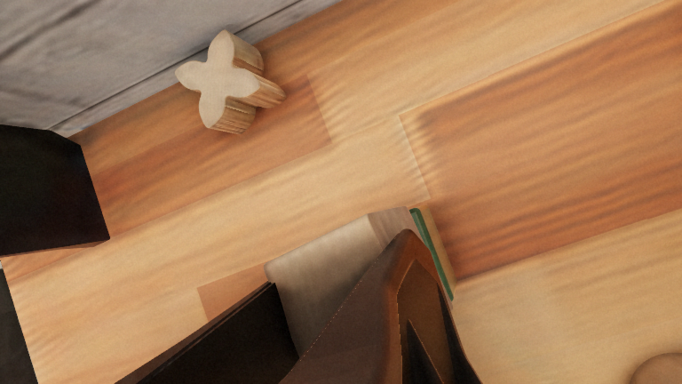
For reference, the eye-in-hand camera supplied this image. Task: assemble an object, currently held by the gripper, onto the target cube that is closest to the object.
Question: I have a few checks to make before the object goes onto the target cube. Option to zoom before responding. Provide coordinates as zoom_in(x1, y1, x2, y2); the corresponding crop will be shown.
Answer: zoom_in(260, 120, 520, 380)
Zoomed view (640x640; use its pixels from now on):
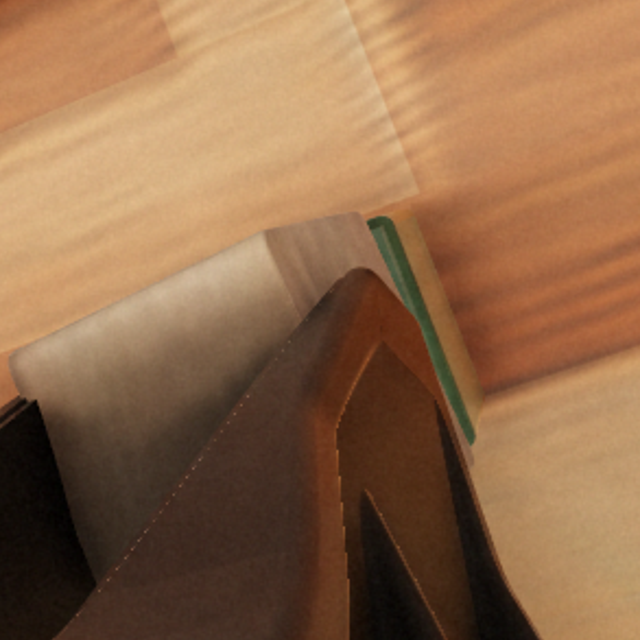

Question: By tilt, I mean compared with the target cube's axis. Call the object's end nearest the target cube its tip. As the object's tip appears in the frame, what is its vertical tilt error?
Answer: Tip tilted up

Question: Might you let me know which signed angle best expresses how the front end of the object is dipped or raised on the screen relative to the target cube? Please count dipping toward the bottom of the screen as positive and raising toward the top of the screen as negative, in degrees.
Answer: -2°

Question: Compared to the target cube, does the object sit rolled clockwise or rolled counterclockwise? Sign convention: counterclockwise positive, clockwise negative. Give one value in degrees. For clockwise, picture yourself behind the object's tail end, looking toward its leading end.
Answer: 4

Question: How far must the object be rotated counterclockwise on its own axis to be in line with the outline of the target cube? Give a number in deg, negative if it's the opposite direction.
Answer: -4

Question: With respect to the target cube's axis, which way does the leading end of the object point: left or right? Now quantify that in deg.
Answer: Right, 9 deg

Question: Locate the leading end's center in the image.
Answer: [300, 383]

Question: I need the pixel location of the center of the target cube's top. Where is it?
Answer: [322, 367]

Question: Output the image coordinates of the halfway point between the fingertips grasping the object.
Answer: [227, 341]

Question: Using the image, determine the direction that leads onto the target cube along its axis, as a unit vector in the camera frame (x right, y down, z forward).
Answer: [0.26, -0.02, 0.97]

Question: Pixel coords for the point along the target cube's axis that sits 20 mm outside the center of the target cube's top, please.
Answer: [291, 398]

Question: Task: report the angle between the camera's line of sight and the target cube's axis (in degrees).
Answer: 13 deg

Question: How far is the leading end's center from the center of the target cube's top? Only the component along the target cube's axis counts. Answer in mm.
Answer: Hard to tell from nearly end-on: about 7 to 24 mm. A side view would settle it.

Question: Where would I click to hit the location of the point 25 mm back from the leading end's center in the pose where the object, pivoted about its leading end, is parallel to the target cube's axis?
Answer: [251, 431]

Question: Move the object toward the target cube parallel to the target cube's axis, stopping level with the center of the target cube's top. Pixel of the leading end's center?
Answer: [320, 364]

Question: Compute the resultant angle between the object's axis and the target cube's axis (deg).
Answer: 10 deg
